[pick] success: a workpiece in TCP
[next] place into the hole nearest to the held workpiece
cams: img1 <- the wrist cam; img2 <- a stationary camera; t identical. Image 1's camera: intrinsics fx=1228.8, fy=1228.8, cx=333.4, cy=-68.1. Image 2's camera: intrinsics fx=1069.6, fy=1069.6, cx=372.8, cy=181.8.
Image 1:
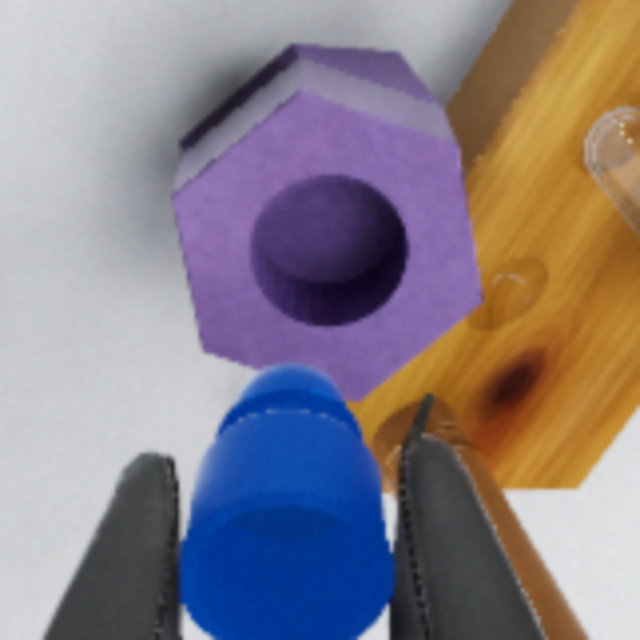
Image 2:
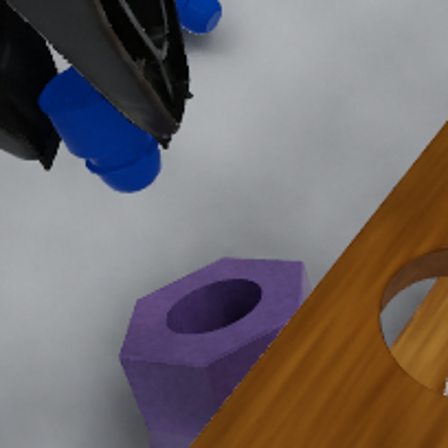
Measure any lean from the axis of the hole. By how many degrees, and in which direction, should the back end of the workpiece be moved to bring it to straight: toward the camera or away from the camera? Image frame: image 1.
12°, toward the camera
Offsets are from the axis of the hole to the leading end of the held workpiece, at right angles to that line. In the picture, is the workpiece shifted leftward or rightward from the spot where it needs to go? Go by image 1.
It's shifted leftward.
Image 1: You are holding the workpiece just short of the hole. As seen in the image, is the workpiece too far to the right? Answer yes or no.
No
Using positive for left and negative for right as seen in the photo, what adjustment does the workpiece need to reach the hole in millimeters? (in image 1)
-4.2 mm
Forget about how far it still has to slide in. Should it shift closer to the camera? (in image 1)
Yes
